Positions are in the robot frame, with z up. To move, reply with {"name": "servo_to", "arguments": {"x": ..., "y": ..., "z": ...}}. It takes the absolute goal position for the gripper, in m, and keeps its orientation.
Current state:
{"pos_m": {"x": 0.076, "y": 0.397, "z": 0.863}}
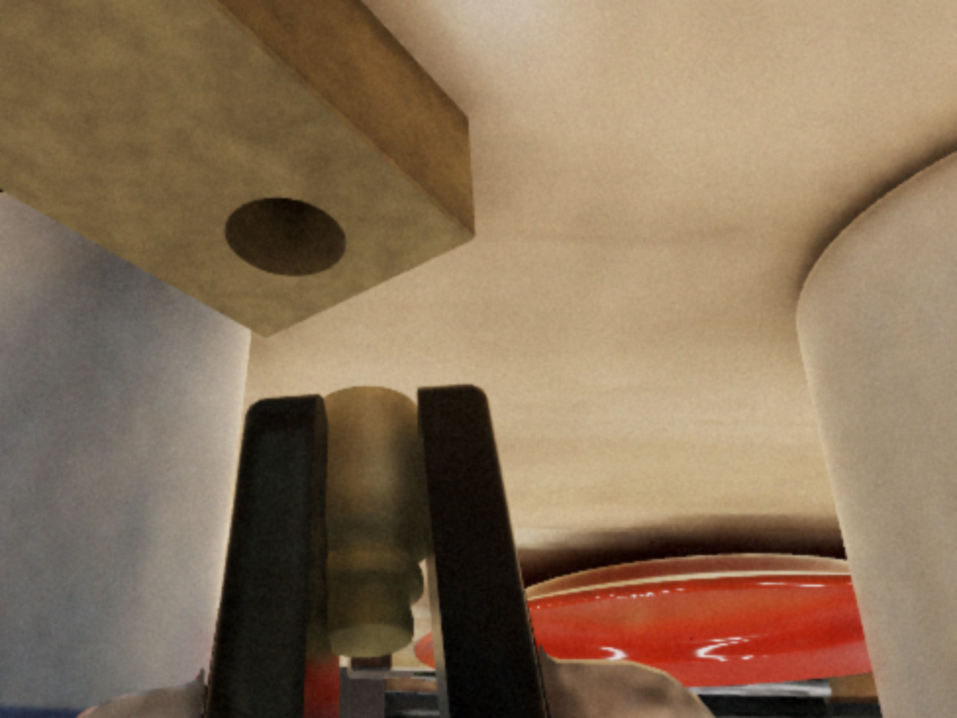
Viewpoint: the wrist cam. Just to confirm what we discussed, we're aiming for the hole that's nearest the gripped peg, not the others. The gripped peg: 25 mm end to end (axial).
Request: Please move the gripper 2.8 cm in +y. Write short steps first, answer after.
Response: Now at {"x": 0.076, "y": 0.397, "z": 0.863}
Move by {"x": 0.000, "y": 0.028, "z": 0.000}
x: 0.076 + 0.000 = 0.076
y: 0.397 + 0.028 = 0.425
z: 0.863 + 0.000 = 0.863
So: {"name": "servo_to", "arguments": {"x": 0.076, "y": 0.425, "z": 0.863}}
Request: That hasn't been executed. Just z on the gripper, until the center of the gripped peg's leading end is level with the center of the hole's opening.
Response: {"name": "servo_to", "arguments": {"x": 0.076, "y": 0.397, "z": 0.838}}
